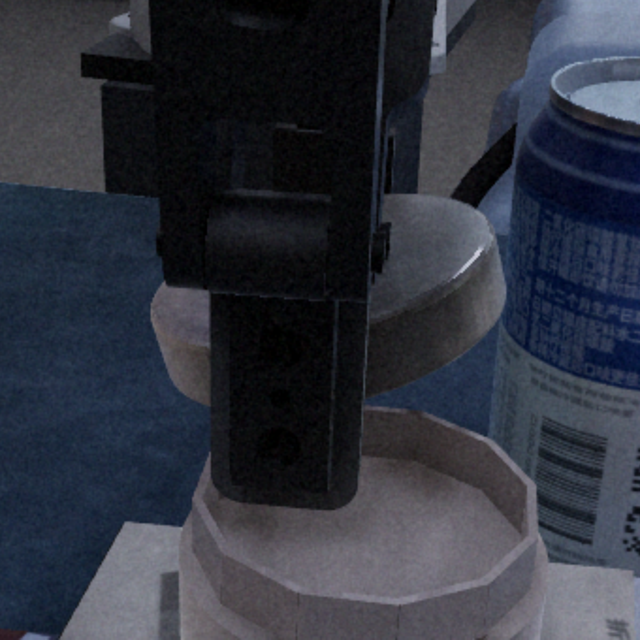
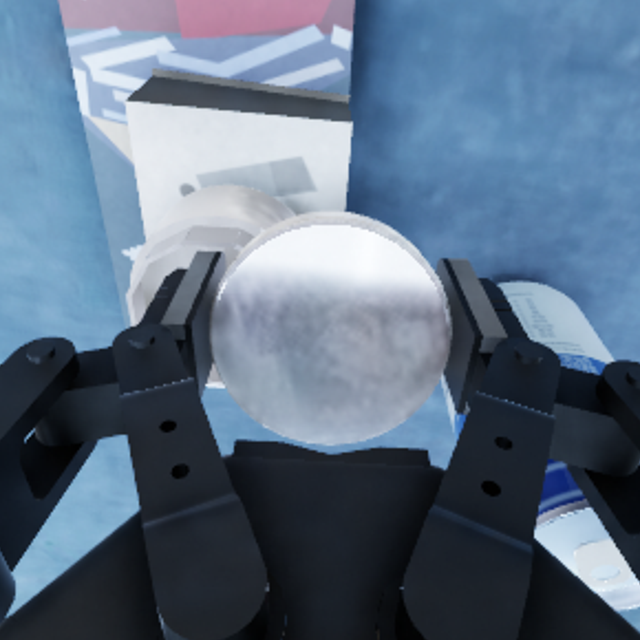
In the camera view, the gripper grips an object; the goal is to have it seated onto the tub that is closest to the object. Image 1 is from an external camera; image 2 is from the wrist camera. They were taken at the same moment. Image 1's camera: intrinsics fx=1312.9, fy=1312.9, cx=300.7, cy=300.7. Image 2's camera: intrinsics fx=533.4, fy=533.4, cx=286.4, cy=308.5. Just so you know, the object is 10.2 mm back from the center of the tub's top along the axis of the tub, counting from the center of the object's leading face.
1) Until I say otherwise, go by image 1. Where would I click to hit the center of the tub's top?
(367, 490)
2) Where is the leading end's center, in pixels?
(335, 327)
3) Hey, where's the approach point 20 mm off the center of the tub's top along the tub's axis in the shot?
(373, 374)
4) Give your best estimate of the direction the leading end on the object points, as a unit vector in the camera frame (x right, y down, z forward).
[0.24, 0.89, 0.39]
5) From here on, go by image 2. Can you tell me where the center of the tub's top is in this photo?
(214, 320)
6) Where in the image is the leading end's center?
(328, 322)
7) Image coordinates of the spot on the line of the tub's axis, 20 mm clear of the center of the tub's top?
(199, 364)
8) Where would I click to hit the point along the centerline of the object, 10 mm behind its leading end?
(328, 336)
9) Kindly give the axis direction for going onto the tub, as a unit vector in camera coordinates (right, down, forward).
[0.08, -0.55, 0.83]
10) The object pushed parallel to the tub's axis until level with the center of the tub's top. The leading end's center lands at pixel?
(328, 301)
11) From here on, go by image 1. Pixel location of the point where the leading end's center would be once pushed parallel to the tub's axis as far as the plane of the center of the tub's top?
(333, 380)
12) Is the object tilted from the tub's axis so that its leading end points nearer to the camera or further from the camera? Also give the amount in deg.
Nearer, 1.7 degrees
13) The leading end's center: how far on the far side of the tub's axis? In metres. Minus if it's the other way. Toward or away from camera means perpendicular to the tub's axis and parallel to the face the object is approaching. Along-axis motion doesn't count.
+0.033
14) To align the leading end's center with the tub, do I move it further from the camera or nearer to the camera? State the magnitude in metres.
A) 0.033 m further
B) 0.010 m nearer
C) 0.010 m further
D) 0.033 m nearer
D
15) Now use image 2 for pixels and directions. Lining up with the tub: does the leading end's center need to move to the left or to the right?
Left
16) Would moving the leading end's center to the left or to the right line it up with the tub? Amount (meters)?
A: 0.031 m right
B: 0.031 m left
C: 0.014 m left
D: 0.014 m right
B
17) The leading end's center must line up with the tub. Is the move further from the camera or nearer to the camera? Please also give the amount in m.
Further, 0.014 m
